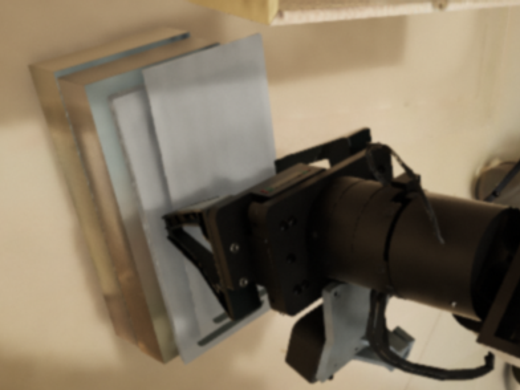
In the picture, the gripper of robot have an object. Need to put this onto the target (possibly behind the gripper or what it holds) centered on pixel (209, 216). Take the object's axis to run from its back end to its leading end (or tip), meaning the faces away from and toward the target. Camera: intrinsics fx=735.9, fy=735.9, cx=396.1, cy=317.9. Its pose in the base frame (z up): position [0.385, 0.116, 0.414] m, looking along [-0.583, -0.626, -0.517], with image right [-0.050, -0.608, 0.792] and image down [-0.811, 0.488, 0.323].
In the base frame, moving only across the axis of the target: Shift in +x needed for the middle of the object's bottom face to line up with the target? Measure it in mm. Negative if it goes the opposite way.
-10.4
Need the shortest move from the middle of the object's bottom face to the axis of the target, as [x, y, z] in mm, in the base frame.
[-10.4, 14.3, 0.0]
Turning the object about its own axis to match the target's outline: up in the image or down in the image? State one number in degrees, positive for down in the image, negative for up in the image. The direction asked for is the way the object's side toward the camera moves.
1
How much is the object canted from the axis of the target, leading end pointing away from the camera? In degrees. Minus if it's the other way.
-1
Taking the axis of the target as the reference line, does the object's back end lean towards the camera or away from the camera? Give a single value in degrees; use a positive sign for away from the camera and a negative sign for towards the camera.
1
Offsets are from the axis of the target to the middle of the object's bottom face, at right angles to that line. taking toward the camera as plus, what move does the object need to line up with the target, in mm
+4.7 mm
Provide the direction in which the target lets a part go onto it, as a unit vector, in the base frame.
[0.00, 0.00, -1.00]
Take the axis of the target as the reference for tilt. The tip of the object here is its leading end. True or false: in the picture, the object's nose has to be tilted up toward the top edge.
False
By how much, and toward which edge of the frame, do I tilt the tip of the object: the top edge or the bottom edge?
2° toward the bottom edge
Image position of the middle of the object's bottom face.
[228, 194]
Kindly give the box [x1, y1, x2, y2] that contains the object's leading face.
[141, 32, 290, 337]
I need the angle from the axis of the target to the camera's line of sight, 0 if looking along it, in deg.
43°
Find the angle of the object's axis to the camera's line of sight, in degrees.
44°
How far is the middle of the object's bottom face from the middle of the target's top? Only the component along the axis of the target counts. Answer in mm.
4.8 mm
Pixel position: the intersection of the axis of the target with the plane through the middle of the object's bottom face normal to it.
[214, 218]
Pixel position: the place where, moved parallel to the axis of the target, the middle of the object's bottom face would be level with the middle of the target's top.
[223, 192]
